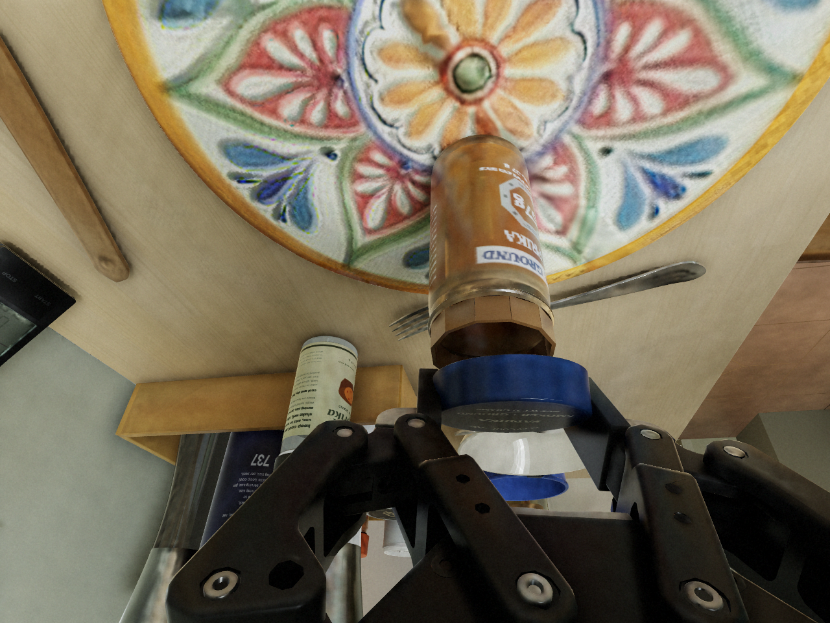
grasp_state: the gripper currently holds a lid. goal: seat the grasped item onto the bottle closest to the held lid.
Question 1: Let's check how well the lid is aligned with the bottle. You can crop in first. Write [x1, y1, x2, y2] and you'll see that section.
[350, 180, 660, 490]
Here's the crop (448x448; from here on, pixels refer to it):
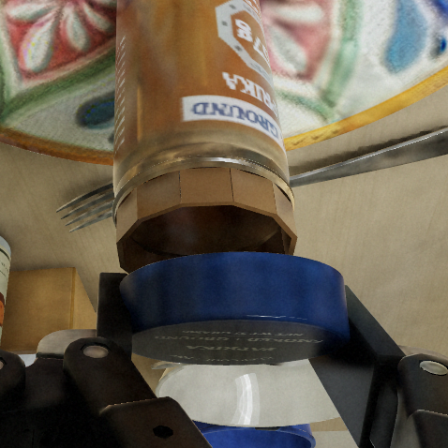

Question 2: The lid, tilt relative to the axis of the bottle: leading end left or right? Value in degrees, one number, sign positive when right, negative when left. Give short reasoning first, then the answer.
Leading end at (228, 287)
10 mm back along its center line: (231, 330)
If it were straight, that would be at (232, 327)
The difference has a component of 1.5 px left
At about 4.51 px/mm, that's 1.5 / 4.51 = 0.3 mm
Its back end leans asin(0.3 / 10) = 2° that way, so its leading end points right
Answer: 2

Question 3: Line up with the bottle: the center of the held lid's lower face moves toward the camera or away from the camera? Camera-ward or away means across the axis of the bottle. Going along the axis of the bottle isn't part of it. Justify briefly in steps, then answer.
Leading end at (228, 287), bottle at (204, 254)
Gap along the axis ≈ 11.6 mm
Pushed straight on, it lands at (224, 244)
Its miss has a component of 7.8 px toward the camera
Scale that way ≈ 2.07 px/mm
Offset = 7.8 / 2.07 = 3.8 mm
Answer: Away

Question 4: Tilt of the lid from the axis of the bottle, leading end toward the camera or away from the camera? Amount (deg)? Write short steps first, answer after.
If it were straight, the lid would be seen about 63° from end-on
It's seen about 74° from end-on
Its back end leans 74 - 63 = 11° away from the camera, so its leading end points toward the camera
Answer: Toward, 11 degrees
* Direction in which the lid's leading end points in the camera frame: [0.03, -0.91, 0.42]
